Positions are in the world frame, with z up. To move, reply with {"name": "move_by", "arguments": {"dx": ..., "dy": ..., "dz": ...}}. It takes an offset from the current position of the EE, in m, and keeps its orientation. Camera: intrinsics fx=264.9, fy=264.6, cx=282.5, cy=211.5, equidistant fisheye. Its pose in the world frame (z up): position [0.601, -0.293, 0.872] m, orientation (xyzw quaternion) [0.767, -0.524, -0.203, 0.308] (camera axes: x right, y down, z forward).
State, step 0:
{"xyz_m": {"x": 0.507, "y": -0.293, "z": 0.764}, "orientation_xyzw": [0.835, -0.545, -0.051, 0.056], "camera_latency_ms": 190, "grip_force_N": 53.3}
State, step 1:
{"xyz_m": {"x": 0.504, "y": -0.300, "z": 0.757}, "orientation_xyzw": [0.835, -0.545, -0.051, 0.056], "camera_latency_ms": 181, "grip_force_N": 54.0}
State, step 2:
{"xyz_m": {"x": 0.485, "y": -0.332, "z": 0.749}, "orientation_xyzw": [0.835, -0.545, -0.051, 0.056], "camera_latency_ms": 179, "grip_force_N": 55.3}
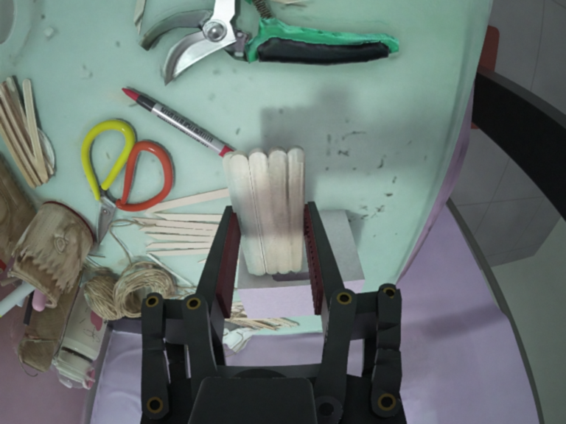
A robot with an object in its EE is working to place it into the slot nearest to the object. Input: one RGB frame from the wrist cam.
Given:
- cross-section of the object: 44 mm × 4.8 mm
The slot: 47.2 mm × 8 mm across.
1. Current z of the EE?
0.749
